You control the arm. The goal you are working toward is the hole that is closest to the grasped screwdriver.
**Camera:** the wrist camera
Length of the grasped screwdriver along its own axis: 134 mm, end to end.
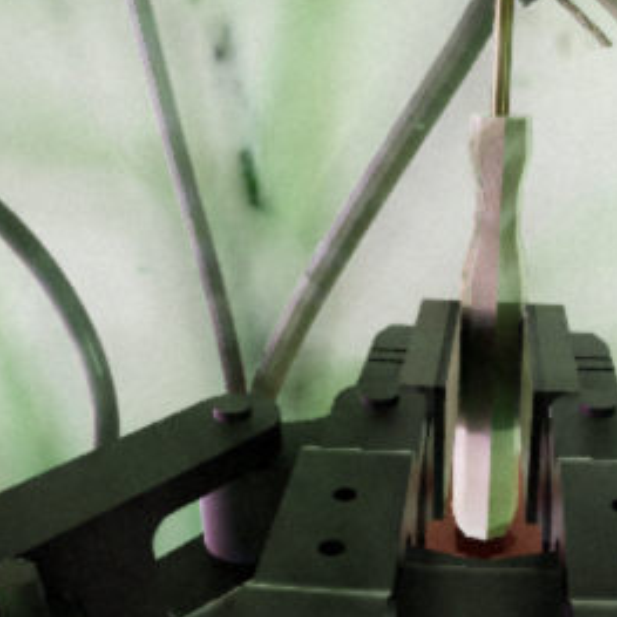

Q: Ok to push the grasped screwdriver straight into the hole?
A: Yes. It's lined up and straight, so guide it straight in.

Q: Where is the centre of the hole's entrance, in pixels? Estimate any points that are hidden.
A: [481, 539]

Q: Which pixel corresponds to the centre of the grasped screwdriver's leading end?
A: [484, 525]

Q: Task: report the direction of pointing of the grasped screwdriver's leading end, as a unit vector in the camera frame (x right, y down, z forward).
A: [-0.04, 0.97, 0.24]

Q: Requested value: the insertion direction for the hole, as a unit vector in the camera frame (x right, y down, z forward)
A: [-0.03, 0.98, 0.21]

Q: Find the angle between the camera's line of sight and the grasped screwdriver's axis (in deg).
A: 59

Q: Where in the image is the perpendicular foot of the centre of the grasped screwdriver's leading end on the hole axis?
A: [482, 525]

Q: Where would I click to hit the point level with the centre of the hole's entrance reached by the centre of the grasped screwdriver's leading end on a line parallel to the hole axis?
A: [483, 539]
